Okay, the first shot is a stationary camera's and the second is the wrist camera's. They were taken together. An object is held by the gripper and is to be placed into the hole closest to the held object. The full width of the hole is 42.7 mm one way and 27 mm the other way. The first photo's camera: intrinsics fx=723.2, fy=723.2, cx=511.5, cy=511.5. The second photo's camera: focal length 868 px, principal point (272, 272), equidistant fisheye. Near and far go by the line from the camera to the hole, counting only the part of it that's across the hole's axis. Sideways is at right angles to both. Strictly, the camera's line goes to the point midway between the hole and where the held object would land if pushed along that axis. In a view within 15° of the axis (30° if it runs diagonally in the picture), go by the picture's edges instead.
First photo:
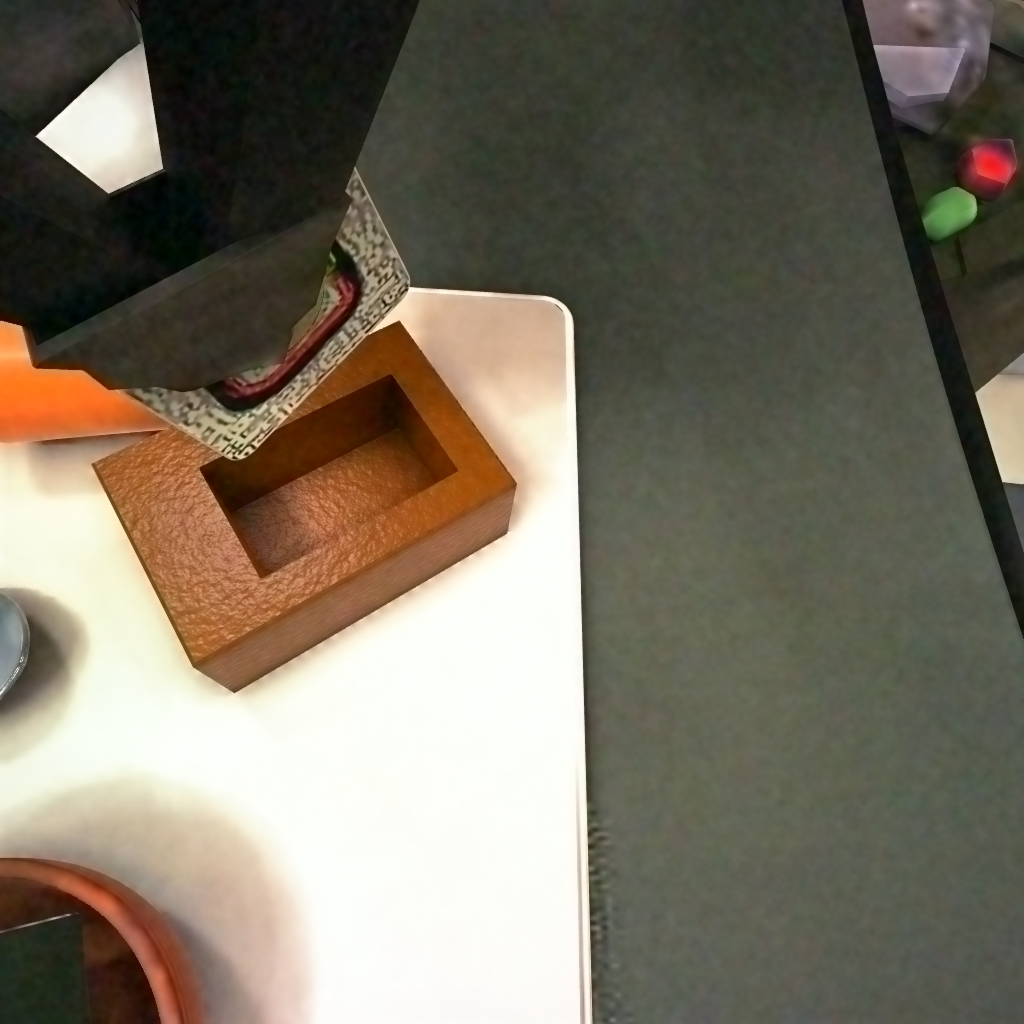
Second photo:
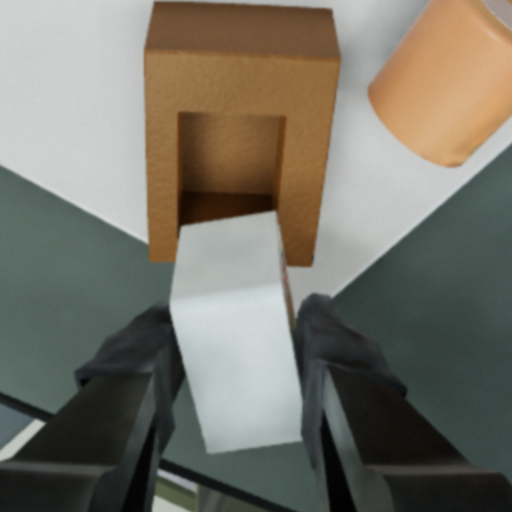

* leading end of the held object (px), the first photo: (283, 334)
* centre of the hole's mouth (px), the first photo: (330, 469)
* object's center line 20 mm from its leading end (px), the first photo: (212, 257)
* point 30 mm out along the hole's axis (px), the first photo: (302, 384)
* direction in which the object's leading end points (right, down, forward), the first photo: [0.14, 0.24, 0.96]
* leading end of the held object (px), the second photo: (243, 286)
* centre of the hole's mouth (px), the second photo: (228, 181)
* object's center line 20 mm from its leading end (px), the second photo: (243, 332)
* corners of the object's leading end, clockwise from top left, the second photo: (181, 223), (276, 207), (300, 344), (213, 357)
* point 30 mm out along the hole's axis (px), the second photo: (227, 260)
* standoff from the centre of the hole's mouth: 37.9 mm
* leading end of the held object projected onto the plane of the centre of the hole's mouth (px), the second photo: (243, 184)
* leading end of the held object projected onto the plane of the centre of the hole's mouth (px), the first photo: (323, 453)

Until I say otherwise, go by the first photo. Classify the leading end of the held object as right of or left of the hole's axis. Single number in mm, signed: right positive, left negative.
-0.3

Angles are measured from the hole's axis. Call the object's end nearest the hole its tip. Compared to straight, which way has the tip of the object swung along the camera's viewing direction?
Away from the camera

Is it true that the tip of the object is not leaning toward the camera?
Yes

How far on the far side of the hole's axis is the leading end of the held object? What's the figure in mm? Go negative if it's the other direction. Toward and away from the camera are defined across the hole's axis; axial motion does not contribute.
3.8

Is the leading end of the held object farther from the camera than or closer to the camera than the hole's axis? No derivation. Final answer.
farther

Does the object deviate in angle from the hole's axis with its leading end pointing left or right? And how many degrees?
15.2 degrees right

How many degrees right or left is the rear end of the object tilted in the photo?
15.2° left.

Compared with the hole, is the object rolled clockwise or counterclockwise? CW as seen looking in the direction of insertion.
counterclockwise

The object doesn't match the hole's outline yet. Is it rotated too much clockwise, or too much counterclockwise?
It's rotated too much counterclockwise.

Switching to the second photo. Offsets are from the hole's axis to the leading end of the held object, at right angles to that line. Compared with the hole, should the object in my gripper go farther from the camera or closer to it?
It should go closer to the camera.

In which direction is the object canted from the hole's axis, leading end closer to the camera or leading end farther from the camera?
farther

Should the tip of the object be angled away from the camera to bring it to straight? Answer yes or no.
no
